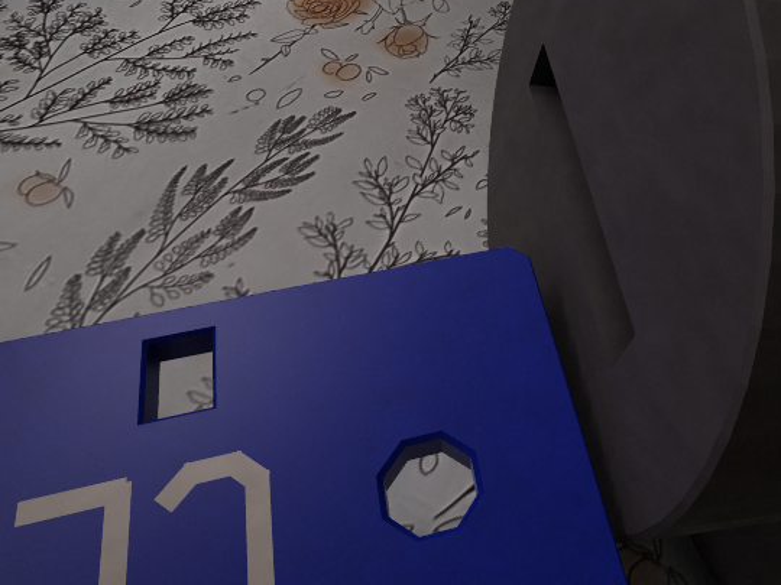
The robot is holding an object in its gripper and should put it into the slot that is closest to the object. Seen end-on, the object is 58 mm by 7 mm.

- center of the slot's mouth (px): [572, 186]
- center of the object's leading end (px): [572, 413]
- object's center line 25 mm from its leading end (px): [402, 455]
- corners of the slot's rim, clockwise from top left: [543, 42], [635, 334], [610, 372], [528, 84]
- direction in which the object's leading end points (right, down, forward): [0.96, -0.16, 0.22]
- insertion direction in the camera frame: [0.94, 0.03, 0.35]
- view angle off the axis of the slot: 68°
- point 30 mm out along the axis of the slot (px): [387, 182]
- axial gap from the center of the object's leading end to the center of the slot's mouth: 4 mm
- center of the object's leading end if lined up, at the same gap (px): [551, 186]
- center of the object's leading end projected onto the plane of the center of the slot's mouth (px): [595, 411]

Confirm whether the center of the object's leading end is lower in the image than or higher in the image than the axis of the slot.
lower

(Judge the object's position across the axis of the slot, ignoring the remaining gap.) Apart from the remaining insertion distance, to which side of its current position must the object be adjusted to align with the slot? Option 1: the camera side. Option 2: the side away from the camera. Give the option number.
2

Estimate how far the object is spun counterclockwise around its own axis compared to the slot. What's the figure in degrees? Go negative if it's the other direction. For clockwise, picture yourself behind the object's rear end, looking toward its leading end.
-1

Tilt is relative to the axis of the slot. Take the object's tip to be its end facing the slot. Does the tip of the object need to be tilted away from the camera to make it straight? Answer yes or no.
yes

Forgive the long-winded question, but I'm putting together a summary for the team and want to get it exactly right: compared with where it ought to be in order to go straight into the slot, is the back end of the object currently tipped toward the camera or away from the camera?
Away
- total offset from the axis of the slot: 35 mm
